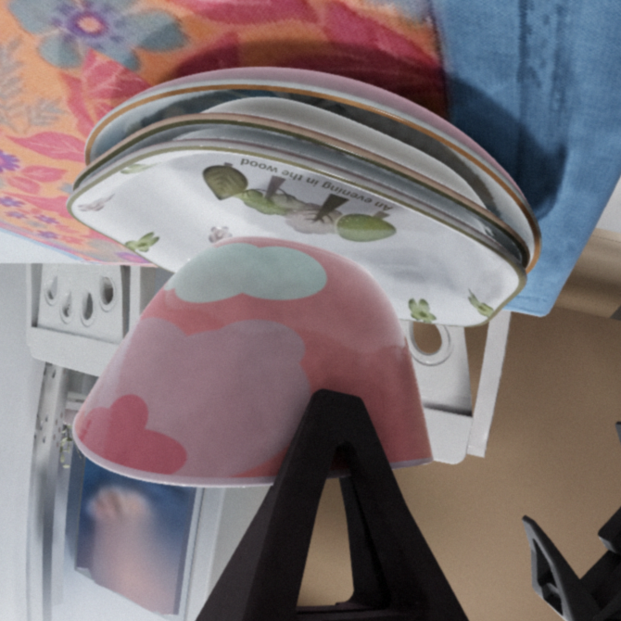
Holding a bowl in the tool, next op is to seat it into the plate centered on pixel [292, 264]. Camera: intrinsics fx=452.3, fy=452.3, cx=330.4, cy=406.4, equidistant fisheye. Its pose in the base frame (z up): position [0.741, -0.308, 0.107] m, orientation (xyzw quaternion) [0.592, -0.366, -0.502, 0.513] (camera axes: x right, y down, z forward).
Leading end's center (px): [293, 265]
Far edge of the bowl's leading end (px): [289, 283]
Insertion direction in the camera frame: [0.22, -0.98, -0.03]
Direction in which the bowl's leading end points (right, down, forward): [0.20, -0.98, -0.03]
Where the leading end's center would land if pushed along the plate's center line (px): [295, 257]
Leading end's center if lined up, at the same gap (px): [291, 271]
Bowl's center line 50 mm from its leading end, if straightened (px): [265, 382]
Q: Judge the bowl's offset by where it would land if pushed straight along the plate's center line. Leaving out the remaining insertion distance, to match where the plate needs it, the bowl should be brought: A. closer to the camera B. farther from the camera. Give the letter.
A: B
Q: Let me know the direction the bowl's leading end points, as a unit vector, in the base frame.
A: [0.00, 0.01, -1.00]
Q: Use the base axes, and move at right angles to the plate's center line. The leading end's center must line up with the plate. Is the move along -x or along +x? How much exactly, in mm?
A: -x, 11 mm
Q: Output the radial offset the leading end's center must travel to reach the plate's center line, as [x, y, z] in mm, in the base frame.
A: [-11.3, -0.7, 0.0]
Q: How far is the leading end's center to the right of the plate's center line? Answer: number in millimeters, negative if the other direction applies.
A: 0
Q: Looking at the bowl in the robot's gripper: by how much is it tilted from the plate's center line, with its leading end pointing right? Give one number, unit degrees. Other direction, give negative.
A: -1
